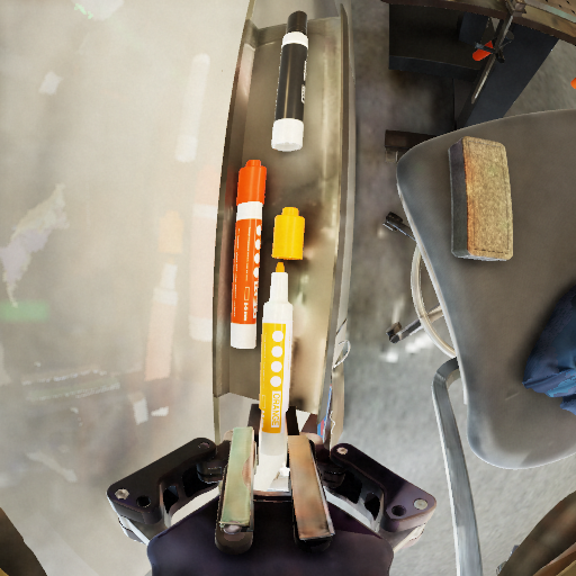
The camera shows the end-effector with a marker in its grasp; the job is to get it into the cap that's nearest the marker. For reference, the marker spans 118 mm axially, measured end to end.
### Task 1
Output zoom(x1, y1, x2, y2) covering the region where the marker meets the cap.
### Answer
zoom(230, 220, 350, 340)
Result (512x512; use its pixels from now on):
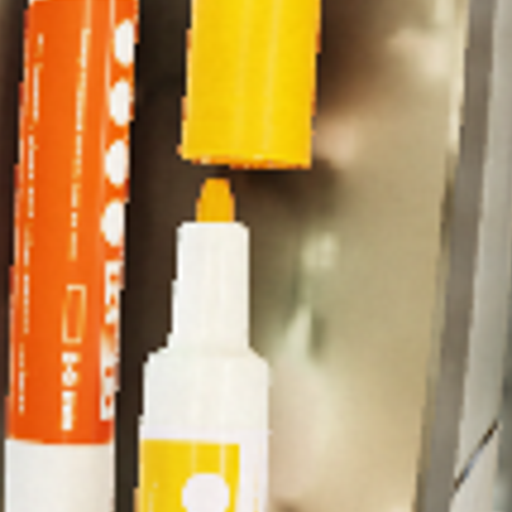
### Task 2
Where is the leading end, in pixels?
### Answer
(217, 181)
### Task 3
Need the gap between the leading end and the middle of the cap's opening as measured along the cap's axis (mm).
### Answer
3.0
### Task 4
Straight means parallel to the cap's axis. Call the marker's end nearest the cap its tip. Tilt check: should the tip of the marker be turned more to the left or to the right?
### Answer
right
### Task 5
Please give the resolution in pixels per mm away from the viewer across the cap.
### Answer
0.5
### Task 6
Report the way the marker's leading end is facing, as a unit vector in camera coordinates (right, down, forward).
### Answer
[0.04, -0.99, 0.12]
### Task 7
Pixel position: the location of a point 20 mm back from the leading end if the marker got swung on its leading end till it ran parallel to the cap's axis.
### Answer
(206, 326)
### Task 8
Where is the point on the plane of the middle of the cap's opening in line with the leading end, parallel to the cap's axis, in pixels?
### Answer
(218, 160)
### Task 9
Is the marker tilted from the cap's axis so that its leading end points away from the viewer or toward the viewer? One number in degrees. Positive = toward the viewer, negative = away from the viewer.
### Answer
-9
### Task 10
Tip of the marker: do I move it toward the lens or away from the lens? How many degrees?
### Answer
Toward the lens, 9°
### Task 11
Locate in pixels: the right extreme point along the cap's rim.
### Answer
(295, 165)
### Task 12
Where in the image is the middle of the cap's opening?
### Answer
(244, 161)
